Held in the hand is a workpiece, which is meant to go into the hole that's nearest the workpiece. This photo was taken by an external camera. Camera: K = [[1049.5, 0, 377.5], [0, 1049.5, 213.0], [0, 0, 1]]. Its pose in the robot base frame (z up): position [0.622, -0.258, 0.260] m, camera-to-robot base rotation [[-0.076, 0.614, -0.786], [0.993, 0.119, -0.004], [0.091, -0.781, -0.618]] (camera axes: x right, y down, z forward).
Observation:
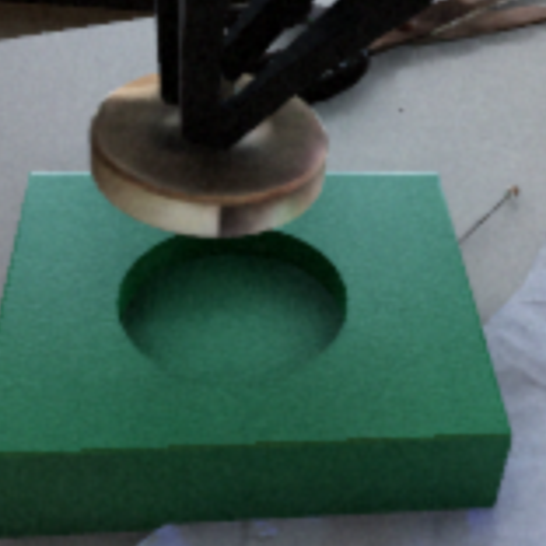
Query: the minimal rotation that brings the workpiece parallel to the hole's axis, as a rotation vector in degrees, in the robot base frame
[3, 1, 0]

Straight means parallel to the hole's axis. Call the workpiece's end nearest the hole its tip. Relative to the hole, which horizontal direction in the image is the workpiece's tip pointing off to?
Left

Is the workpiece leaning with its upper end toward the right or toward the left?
Its upper end is leaning toward the right.

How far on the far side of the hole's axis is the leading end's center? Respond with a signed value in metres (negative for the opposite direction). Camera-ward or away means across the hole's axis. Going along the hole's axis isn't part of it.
0.0177

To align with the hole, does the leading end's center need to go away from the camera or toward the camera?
toward

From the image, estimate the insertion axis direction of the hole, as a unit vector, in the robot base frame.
[0.00, 0.00, -1.00]

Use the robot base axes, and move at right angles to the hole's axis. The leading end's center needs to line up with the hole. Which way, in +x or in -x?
+x

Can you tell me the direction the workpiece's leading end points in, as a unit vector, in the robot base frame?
[0.01, -0.06, -1.00]
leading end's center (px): (209, 166)
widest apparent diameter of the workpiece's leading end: 234 px
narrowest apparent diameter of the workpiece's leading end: 136 px
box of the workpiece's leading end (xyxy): [90, 103, 323, 240]
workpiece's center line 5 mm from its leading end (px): (210, 152)
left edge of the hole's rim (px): (117, 298)
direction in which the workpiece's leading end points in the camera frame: [-0.15, 0.78, 0.61]
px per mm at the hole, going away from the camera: 2.2
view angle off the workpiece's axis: 54 degrees
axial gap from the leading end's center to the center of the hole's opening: 0.0370 m
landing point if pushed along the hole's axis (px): (210, 259)
